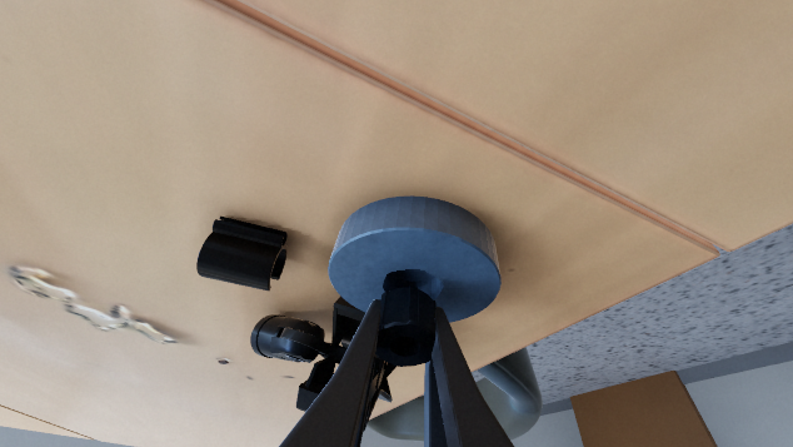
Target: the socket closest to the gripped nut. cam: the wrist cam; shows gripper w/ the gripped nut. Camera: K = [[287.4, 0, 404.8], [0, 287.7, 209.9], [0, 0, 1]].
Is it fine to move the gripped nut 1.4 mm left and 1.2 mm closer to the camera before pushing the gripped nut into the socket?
No. That move goes the wrong way. Tilt the gripped nut's tail end 2.2° left and 15.5° farther from the camera, pivoting on its leading end. Shift the gripped nut 1.4 mm right and 1.2 mm closer to the camera. Then push it straight in.
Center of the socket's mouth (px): (412, 286)
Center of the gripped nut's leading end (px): (406, 306)
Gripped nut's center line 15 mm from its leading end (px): (405, 344)
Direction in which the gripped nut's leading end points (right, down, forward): [0.04, -0.48, 0.88]
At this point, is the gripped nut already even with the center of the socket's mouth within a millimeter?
No
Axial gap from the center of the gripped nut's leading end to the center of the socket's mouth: 7.5 mm
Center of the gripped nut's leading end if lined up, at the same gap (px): (410, 305)
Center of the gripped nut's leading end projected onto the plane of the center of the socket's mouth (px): (408, 288)
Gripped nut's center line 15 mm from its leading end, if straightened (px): (402, 350)
